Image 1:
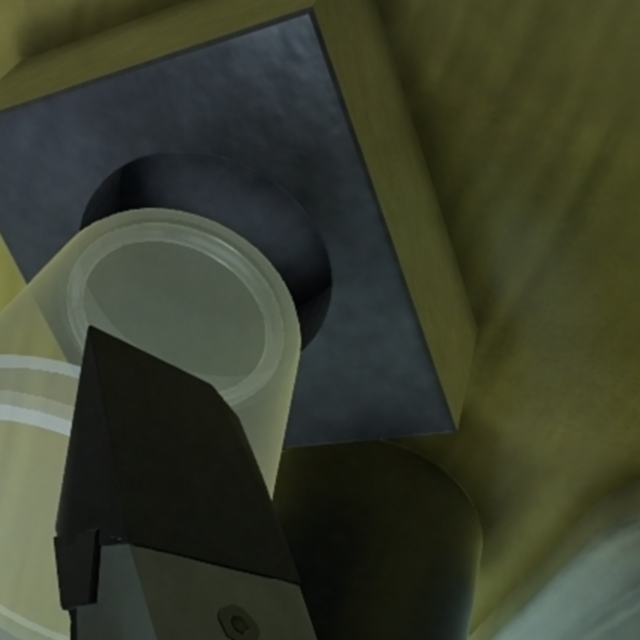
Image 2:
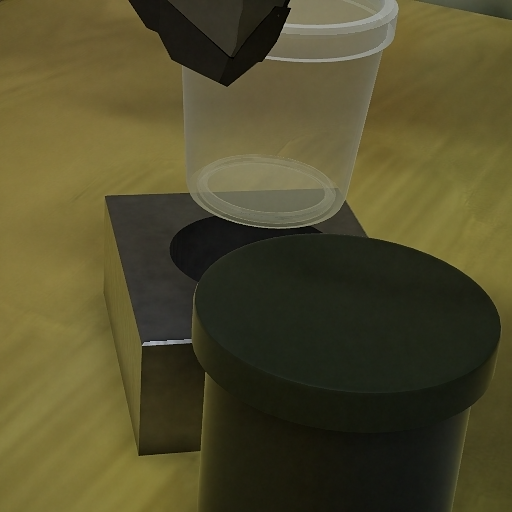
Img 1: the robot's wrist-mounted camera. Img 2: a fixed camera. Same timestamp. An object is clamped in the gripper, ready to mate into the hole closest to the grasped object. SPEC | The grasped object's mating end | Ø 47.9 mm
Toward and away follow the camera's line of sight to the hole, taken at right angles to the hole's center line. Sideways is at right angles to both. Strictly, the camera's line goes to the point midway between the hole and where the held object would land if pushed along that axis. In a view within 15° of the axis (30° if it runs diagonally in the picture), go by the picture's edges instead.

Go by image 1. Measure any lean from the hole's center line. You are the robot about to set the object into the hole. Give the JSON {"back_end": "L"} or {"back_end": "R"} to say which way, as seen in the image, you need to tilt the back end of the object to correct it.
{"back_end": "L"}

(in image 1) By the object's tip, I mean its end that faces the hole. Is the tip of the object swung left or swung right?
It's swung left.

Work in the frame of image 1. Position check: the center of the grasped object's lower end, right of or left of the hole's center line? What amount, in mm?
right, 0.2 mm

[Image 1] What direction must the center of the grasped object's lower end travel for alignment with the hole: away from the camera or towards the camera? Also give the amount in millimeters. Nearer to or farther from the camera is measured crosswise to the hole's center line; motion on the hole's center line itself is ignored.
away, 2.3 mm

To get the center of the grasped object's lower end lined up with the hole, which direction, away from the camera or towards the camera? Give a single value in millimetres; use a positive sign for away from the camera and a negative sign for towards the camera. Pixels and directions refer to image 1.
2.3
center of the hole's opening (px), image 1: [200, 270]
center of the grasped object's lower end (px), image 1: [175, 315]
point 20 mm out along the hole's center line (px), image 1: [164, 331]
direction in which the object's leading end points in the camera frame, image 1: [0.35, -0.60, 0.72]
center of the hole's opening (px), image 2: [256, 252]
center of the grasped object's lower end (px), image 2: [265, 193]
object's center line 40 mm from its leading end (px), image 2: [279, 57]
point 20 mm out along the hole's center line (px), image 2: [261, 188]
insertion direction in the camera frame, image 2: [-0.07, 0.88, 0.48]
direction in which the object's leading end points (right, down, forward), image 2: [-0.09, 0.87, 0.49]
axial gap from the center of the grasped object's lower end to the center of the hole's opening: 17.6 mm
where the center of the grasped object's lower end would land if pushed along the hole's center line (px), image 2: [261, 249]
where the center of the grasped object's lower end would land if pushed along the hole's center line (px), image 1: [205, 262]
